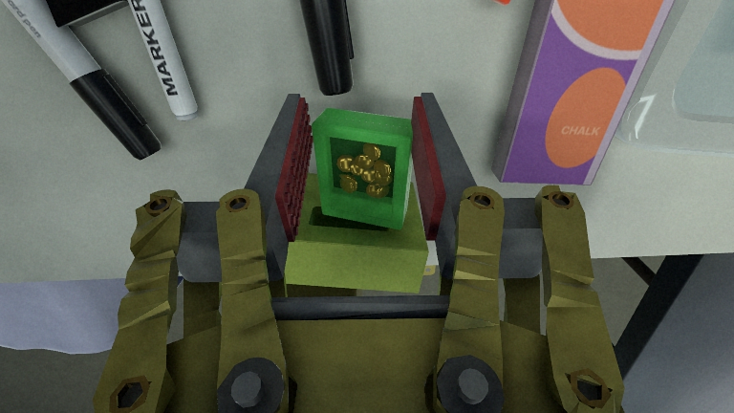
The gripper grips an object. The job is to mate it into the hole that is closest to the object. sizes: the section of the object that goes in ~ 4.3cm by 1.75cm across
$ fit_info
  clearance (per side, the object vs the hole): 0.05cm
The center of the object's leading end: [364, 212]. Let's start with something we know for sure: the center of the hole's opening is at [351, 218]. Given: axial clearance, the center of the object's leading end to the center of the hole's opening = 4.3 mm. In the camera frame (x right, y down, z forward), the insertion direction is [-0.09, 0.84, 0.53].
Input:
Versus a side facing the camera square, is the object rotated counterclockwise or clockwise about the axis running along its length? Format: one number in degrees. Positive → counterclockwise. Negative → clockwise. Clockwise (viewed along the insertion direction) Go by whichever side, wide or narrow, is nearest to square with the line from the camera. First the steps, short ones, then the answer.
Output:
Across its leading end, its midline runs from [327, 205] to [404, 220]
Square to the camera, that would run from [324, 212] to [404, 212]
So it's rolled about 16° clockwise
Answer: -16
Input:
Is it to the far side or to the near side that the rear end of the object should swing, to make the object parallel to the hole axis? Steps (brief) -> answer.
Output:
If it were straight, the object would be seen about 57° from end-on
It's seen about 46° from end-on
Its rear end leans 57 - 46 = 11° to the near side, so its leading end points to the far side
Answer: Far side
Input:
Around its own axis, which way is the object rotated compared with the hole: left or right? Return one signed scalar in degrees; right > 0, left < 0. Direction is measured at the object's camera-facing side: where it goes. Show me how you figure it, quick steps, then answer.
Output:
Across its leading end, its midline runs from [327, 205] to [404, 220]
Matched to the hole, that would run from [324, 212] to [405, 213]
So it's rolled about 15° left
Answer: -15
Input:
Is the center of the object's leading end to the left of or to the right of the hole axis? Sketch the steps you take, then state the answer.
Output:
Leading end at [364, 212], hole at [351, 218]
Gap along the axis ≈ 4.3 mm
Pushed straight in, it lands at [364, 219]
Its miss has a component of 12.6 px right
Scale that way ≈ 1.85 px/mm
Offset = 12.6 / 1.85 = 6.8 mm
Answer: Right
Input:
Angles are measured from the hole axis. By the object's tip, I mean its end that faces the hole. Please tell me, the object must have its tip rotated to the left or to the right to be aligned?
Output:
To the left.
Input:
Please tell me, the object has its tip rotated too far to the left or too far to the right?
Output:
Too far to the right.
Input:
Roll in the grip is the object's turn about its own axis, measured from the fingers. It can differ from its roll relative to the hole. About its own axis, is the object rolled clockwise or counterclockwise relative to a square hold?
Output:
Clockwise
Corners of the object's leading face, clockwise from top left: [332, 195], [407, 209], [401, 231], [321, 215]
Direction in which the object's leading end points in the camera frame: [0.00, 0.74, 0.68]
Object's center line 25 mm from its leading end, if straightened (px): [369, 170]
